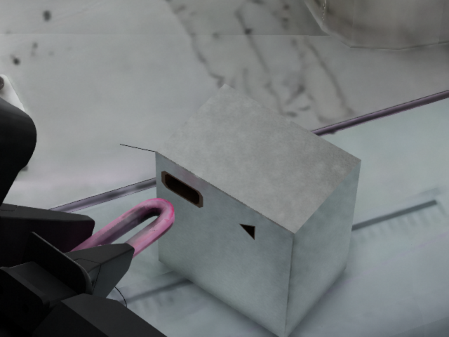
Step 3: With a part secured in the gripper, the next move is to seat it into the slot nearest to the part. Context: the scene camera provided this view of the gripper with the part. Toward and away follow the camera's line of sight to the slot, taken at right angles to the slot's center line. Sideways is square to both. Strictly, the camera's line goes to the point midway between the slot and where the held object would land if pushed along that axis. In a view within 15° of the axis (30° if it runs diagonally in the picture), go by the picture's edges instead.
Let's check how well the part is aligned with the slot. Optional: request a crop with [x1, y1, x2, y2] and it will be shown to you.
[100, 170, 220, 290]
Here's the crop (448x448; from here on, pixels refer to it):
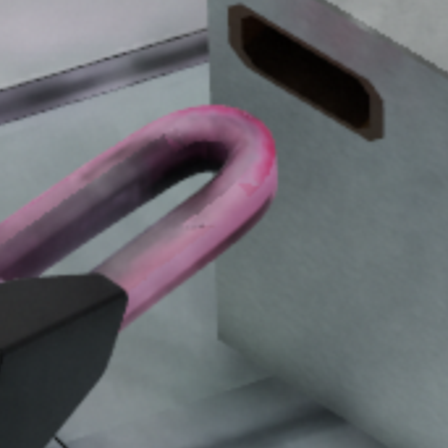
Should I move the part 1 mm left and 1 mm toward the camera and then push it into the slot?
Not yet. Tilt the part's back end 7.2° right, pivoting on its leading end. Twist it 5.4° clockwise, as seen from its back end. Then make that move, and slide it straight in.
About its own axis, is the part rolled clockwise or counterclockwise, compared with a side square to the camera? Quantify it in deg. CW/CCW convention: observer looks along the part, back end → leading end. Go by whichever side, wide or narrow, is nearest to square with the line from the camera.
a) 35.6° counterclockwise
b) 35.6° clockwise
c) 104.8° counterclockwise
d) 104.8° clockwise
a
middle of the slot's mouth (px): (305, 72)
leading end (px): (257, 132)
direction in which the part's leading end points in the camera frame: [0.68, -0.52, 0.52]
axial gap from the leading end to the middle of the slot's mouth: 9 mm
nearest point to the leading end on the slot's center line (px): (256, 122)
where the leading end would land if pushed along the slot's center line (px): (306, 82)
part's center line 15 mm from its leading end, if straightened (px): (169, 221)
